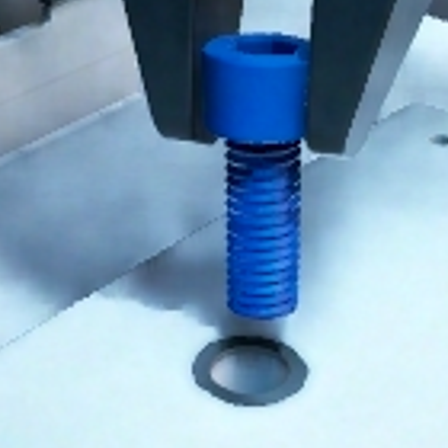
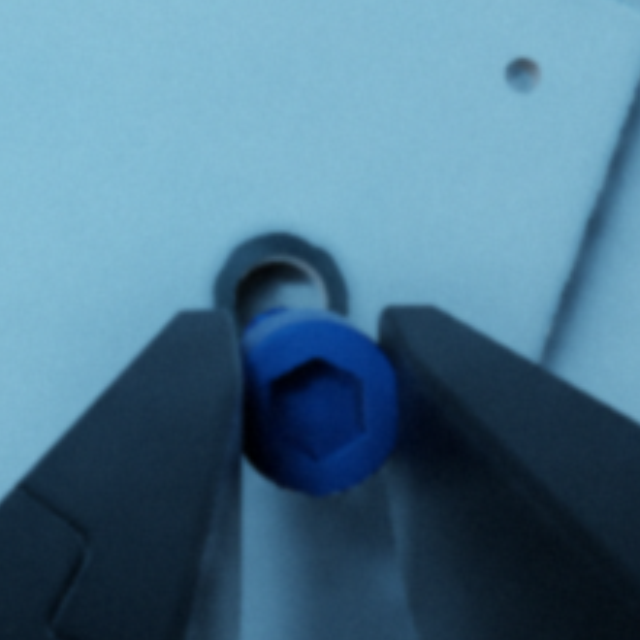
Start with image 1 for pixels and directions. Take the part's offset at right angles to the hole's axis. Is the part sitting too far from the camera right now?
Yes

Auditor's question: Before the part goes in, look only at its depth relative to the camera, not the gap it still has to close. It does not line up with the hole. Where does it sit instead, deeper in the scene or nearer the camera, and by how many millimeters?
Deeper in the scene, 4.5 mm

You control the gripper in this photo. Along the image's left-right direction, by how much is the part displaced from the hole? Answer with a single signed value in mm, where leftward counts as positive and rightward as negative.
-1.2 mm

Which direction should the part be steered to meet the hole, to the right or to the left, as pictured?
It should be steered to the left.

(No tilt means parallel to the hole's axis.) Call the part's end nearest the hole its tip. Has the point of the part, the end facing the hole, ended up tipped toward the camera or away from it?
Toward the camera

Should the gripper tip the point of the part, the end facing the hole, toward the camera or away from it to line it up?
Away from it

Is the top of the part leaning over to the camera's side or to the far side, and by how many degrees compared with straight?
To the far side, 9.4 degrees.
